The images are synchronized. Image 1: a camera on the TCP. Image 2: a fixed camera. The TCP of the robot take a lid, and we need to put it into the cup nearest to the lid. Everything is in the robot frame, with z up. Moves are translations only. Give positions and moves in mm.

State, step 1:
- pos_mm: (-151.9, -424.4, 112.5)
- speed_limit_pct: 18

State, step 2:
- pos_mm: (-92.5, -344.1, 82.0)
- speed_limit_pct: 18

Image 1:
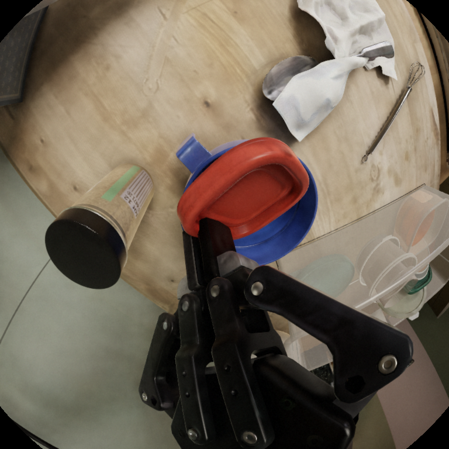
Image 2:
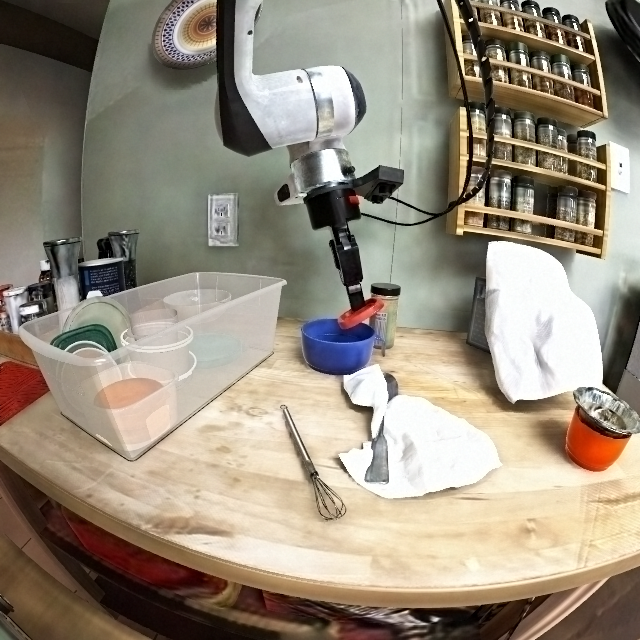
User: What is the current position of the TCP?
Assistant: (-92.5, -344.1, 82.0)

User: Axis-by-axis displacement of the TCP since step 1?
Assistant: (59.4, 80.3, -30.5)

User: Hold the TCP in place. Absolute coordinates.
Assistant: (-92.5, -344.1, 82.0)
